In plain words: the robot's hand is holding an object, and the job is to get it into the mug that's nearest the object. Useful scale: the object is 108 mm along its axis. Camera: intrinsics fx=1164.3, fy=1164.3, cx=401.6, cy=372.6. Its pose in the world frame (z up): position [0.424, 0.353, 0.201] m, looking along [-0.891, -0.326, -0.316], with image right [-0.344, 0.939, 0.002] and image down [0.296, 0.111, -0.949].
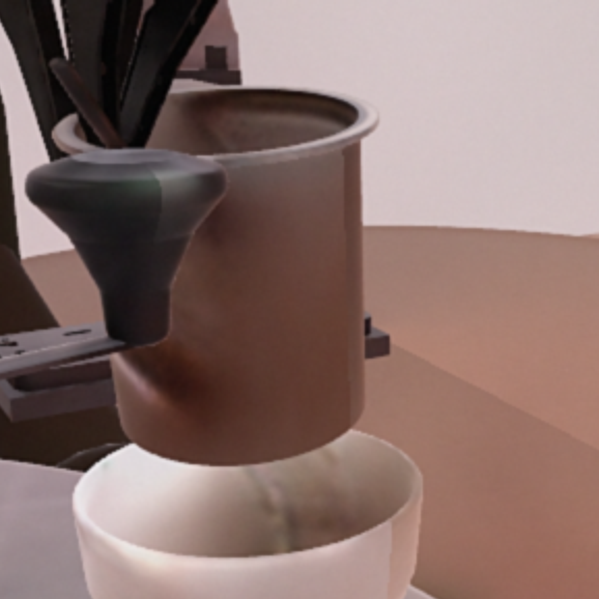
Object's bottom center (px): (244, 406)
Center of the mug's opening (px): (250, 480)
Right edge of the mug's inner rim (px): (412, 471)
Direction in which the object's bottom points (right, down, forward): [0.02, 0.90, 0.43]
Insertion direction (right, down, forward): [0.00, 0.95, 0.32]
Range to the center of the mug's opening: 34.8 cm
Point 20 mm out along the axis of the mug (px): (247, 417)

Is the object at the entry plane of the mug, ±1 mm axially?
No
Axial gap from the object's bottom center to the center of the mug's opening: 21.8 mm
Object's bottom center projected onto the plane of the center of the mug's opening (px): (247, 475)
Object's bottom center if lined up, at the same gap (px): (247, 411)

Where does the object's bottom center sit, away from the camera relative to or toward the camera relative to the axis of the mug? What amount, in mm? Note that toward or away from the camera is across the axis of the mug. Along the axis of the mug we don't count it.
Away, 4.2 mm

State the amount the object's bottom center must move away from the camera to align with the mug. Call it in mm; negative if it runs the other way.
-4.2

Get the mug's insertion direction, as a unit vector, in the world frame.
[0.00, 0.00, -1.00]

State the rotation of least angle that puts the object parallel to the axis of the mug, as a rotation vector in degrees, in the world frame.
[1, -7, 0]

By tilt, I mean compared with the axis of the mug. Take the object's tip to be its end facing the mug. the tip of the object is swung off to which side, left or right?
right

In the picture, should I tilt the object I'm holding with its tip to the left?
Yes

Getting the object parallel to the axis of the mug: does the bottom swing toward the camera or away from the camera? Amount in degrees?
Toward, 7°

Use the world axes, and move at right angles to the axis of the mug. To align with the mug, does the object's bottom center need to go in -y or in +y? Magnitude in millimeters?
+y, 2.7 mm

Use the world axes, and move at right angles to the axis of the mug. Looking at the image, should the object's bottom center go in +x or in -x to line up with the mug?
+x

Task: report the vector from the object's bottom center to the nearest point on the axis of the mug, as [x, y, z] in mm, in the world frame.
[3.3, 2.7, 0.0]
